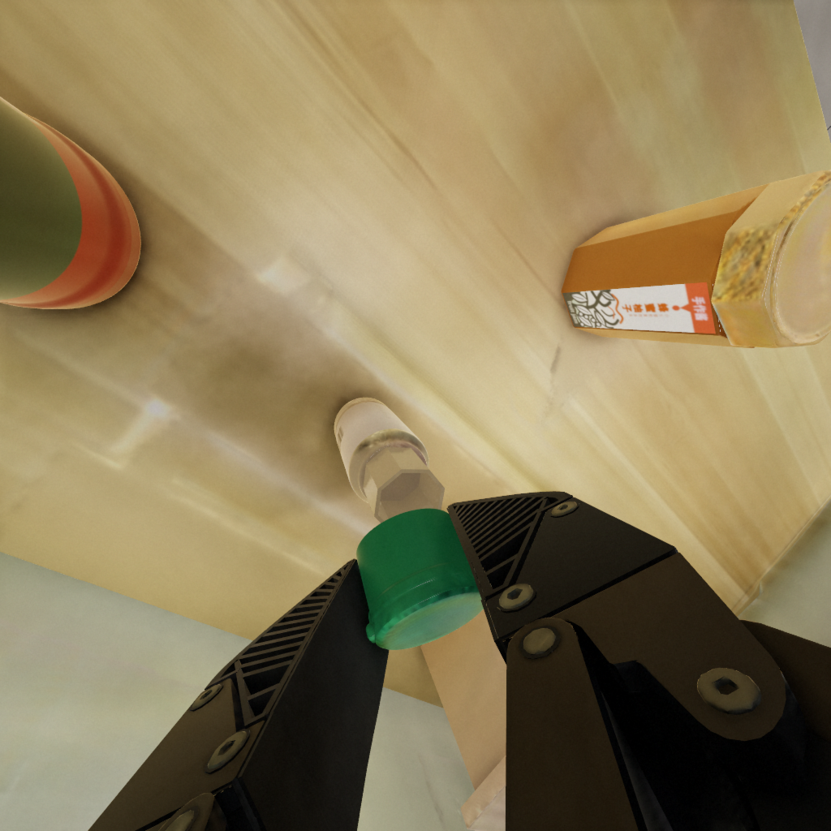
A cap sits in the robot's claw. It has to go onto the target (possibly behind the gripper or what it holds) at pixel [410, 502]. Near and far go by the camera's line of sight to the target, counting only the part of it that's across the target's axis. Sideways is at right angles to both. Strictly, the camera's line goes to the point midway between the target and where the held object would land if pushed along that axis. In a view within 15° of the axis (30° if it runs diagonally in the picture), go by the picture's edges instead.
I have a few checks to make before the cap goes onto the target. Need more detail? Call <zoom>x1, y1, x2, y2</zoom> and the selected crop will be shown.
<zoom>290, 420, 530, 660</zoom>
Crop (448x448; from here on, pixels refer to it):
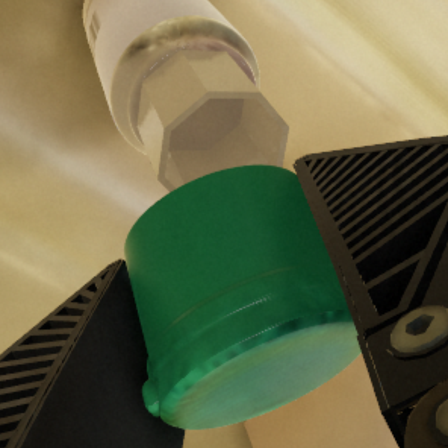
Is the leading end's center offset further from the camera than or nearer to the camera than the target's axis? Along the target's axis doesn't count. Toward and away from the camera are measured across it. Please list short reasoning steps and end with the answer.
Leading end at (217, 223), target at (225, 152)
Gap along the axis ≈ 15.4 mm
Pushed straight on, it lands at (194, 176)
Its miss has a component of 5.3 px further from the camera
Scale that way ≈ 4.29 px/mm
Offset = 5.3 / 4.29 = 1.2 mm
Answer: Further
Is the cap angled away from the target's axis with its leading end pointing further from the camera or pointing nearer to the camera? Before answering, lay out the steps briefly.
If it were straight, the cap would be seen about 39° from end-on
It's seen about 63° from end-on
Its back end leans 63 - 39 = 24° further from the camera, so its leading end points nearer to the camera
Answer: Nearer
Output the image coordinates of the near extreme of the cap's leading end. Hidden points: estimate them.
(185, 181)
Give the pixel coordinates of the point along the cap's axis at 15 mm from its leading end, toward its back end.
(246, 305)
